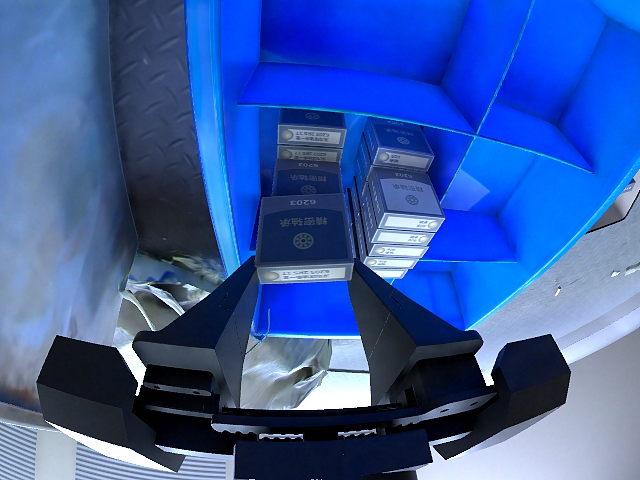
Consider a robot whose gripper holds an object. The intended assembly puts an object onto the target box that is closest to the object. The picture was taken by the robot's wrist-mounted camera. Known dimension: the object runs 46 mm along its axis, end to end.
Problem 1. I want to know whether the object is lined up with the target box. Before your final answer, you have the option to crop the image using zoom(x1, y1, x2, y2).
zoom(230, 110, 470, 350)
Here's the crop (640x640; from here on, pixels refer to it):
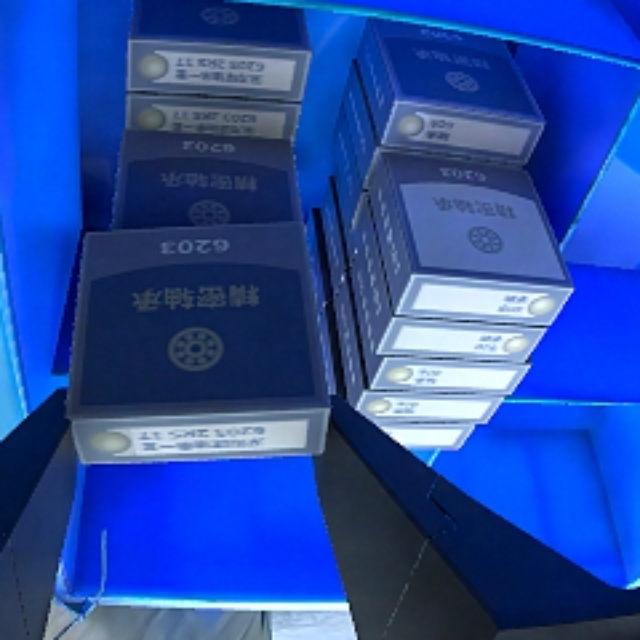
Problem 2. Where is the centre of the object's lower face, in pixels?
[196, 252]
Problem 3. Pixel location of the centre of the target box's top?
[213, 114]
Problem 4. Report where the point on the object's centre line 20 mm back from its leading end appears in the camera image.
[197, 326]
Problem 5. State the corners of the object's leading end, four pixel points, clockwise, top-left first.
[84, 231], [304, 220], [301, 274], [95, 283]
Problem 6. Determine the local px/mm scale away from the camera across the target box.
3.1
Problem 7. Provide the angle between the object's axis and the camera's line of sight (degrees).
45
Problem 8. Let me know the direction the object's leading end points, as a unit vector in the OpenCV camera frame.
[-0.05, -0.79, 0.61]
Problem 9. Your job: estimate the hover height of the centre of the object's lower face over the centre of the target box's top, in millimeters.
51.5
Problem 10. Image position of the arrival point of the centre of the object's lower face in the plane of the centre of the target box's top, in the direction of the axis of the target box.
[196, 108]
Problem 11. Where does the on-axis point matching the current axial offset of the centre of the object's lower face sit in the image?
[216, 259]
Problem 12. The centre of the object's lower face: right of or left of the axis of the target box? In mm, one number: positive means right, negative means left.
-4.3
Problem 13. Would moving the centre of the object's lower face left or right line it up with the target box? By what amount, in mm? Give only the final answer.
4.3 mm right
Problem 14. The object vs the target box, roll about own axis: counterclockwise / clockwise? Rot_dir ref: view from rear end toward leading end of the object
counterclockwise
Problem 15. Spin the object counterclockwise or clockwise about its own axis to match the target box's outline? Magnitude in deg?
8° clockwise
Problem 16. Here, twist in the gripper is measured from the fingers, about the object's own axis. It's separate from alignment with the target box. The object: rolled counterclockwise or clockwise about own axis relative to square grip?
counterclockwise
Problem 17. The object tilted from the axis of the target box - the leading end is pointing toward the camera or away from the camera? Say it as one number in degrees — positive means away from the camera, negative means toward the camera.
1
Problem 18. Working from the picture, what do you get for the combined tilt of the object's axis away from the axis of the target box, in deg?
1
